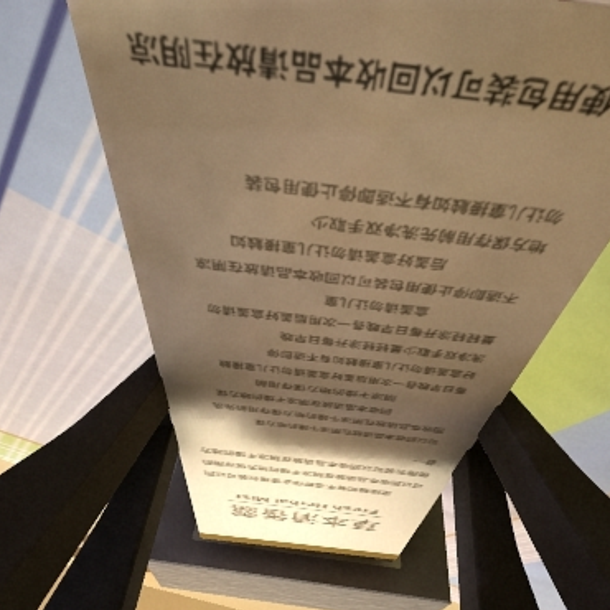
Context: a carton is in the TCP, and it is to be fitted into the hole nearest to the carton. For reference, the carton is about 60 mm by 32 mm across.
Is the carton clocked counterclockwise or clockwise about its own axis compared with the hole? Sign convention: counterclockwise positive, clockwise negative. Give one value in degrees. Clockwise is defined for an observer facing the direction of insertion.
1
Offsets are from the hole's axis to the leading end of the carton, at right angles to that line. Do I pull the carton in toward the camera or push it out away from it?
Push it out away from the camera, 1.8 mm.
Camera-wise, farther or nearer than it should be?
Nearer
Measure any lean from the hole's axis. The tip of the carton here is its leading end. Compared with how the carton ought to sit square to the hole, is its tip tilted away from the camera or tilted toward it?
Toward it
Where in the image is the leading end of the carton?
(303, 497)
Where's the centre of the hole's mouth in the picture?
(302, 497)
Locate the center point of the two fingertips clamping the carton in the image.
(325, 365)
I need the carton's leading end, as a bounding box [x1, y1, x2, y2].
[199, 443, 396, 560]
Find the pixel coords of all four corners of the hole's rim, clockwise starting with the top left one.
(224, 440), (391, 463), (392, 562), (200, 535)
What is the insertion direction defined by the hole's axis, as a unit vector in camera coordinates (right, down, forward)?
[-0.08, 0.67, 0.74]
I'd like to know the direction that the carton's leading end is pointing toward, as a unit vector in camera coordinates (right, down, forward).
[-0.08, 0.70, 0.71]
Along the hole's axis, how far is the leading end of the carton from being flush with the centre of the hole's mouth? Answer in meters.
0.0045 m
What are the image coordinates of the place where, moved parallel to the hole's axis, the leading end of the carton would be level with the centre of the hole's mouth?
(302, 502)
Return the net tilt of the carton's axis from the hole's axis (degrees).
2
